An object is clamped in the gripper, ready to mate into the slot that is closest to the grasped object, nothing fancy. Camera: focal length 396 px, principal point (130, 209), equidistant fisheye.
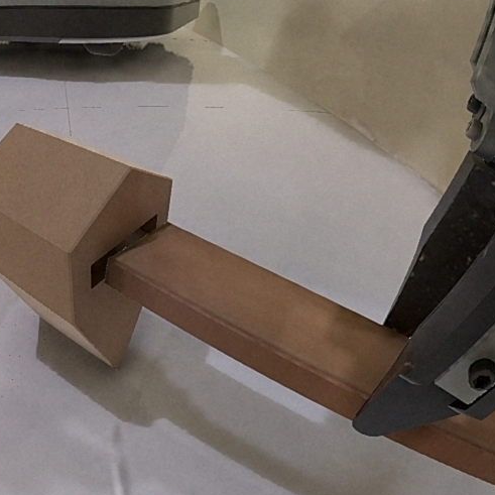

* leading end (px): (136, 248)
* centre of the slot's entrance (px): (126, 249)
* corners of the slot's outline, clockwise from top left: (90, 265), (157, 213), (155, 235), (91, 289)
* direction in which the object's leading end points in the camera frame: [-0.79, -0.38, 0.49]
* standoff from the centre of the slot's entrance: 2.8 mm
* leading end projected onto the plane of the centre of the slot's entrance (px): (129, 245)
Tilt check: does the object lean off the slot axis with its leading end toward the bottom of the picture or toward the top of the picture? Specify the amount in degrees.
up, 1 degree
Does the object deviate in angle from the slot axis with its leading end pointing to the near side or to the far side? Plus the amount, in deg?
far side, 1 degree
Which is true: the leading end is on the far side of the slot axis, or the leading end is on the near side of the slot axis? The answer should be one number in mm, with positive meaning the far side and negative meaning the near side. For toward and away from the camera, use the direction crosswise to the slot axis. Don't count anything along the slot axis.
0.4
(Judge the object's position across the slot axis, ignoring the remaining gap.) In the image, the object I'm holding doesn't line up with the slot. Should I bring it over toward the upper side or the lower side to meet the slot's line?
lower
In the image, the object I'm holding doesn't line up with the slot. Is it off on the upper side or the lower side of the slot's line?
upper
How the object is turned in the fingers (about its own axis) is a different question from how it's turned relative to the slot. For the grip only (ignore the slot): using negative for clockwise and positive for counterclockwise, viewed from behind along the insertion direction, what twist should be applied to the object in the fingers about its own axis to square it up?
9°
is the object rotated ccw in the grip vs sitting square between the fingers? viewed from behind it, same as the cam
no
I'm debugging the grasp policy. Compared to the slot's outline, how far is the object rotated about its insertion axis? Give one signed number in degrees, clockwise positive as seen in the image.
9°
